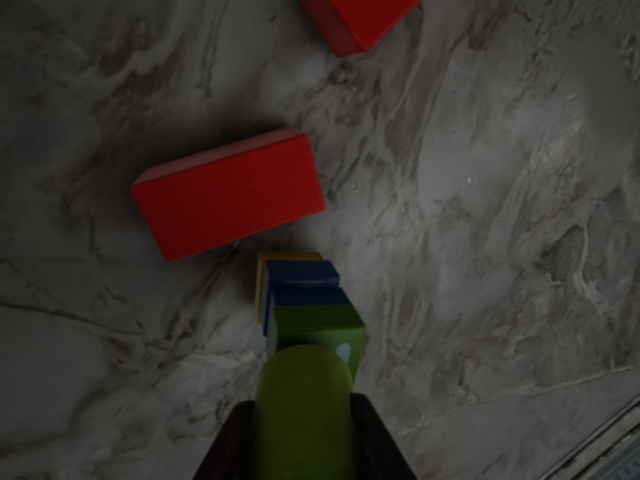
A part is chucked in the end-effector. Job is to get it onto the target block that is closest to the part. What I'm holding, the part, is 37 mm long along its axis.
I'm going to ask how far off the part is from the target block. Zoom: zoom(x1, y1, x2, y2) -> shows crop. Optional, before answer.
zoom(190, 230, 440, 480)
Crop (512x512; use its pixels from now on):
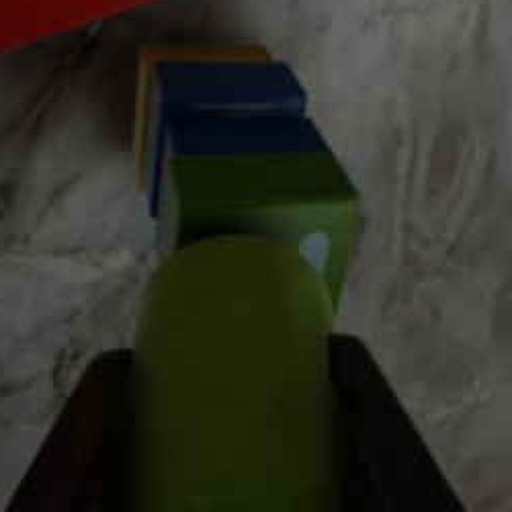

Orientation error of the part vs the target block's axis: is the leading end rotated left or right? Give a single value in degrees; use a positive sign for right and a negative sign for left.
+11.2

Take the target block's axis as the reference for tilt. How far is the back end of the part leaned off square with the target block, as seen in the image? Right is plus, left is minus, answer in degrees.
-11.2°

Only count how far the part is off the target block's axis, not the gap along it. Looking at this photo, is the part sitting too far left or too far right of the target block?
It's sitting too far left.

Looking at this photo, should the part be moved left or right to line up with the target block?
It should be moved right.

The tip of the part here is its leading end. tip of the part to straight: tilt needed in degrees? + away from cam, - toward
-3.4°

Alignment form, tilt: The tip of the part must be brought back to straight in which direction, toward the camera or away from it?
The tip must be brought back 3.4° toward the camera.
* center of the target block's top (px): [264, 278]
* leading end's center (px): [234, 309]
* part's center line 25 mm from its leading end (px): [237, 466]
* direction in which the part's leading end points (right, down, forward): [-0.05, -0.37, 0.93]
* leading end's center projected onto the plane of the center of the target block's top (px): [227, 284]
